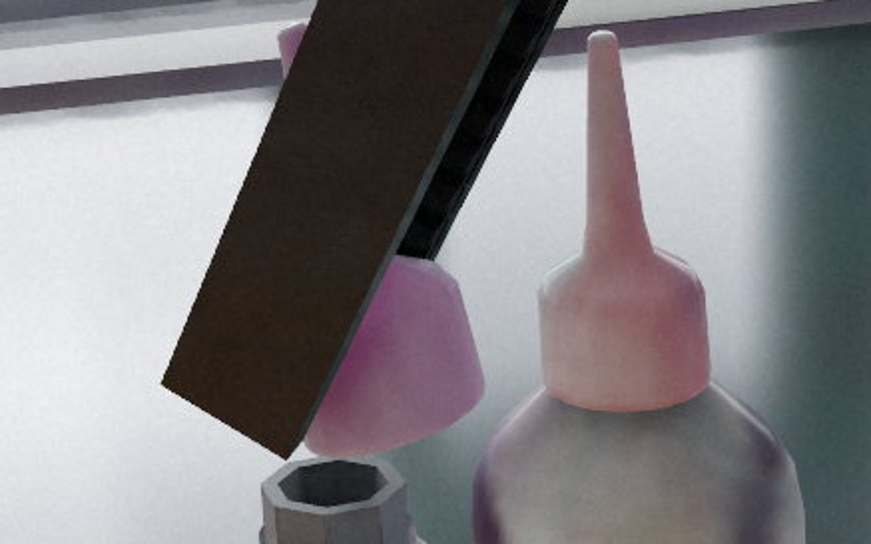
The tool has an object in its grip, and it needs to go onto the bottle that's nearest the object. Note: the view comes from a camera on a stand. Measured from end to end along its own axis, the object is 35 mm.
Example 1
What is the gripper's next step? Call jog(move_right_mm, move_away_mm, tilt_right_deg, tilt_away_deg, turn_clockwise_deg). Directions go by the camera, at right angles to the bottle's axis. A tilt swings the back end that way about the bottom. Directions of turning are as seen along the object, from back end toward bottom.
jog(-5.9, -1.0, 11, -8, 0)

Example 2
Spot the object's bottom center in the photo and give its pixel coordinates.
(395, 422)

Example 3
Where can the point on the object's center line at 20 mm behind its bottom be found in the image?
(335, 201)

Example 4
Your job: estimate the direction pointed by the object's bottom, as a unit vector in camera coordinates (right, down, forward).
[0.28, 0.90, 0.33]

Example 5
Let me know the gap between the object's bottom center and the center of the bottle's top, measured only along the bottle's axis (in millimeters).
4.9

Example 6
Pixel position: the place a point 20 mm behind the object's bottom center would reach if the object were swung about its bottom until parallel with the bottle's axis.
(383, 201)

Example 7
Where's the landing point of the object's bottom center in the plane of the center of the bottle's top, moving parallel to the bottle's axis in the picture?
(398, 473)

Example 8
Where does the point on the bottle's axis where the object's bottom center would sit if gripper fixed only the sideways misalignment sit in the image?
(328, 431)
